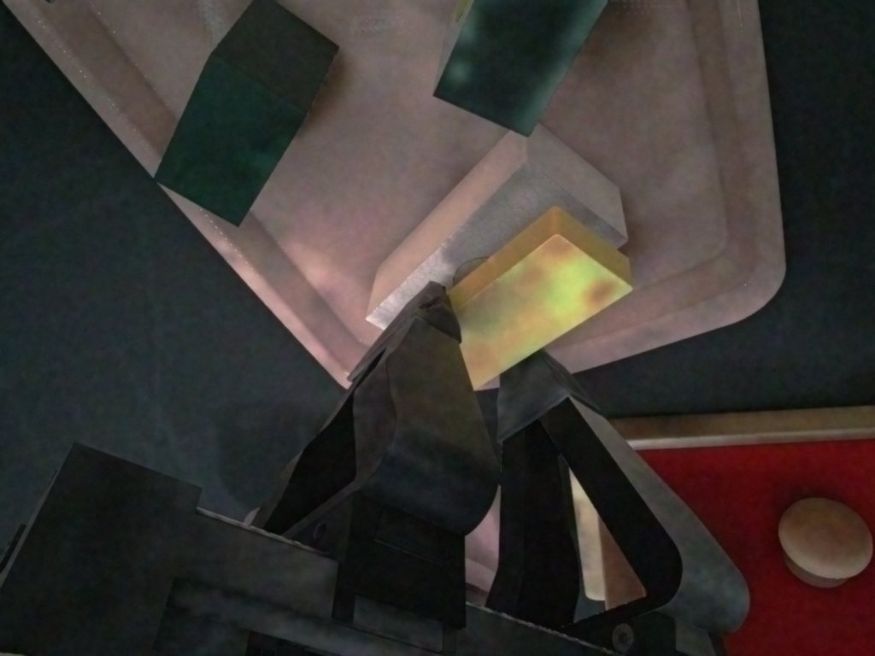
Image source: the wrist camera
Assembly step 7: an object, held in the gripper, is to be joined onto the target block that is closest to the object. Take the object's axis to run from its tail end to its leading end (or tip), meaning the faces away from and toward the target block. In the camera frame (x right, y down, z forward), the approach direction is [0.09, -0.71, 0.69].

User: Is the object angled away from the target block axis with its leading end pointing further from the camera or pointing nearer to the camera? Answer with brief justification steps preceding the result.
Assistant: Leading end at (483, 313)
10 mm back along its center line: (482, 343)
If it were straight, that would be at (482, 342)
The difference has a component of 2.0 px further from the camera
At about 2.74 px/mm, that's 2.0 / 2.74 = 0.7 mm
Its tail end leans asin(0.7 / 10) = 4° that way, so its leading end points nearer to the camera
So: Nearer
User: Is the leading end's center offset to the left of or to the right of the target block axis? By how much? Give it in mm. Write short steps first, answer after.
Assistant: Leading end at (483, 313), target block at (486, 286)
Gap along the axis ≈ 10.9 mm
Pushed straight on, it lands at (485, 285)
Its miss has a component of 1.2 px to the left
Scale that way ≈ 3.7 px/mm
Offset = 1.2 / 3.7 = 0.3 mm
So: Left, 0.3 mm
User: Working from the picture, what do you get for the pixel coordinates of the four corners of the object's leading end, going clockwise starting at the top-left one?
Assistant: (366, 357), (555, 203), (630, 259), (433, 391)
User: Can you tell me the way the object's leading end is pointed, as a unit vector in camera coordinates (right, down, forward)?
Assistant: [0.09, -0.76, 0.64]
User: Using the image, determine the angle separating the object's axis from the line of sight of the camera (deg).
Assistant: 49°
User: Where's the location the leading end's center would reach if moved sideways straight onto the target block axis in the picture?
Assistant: (484, 314)
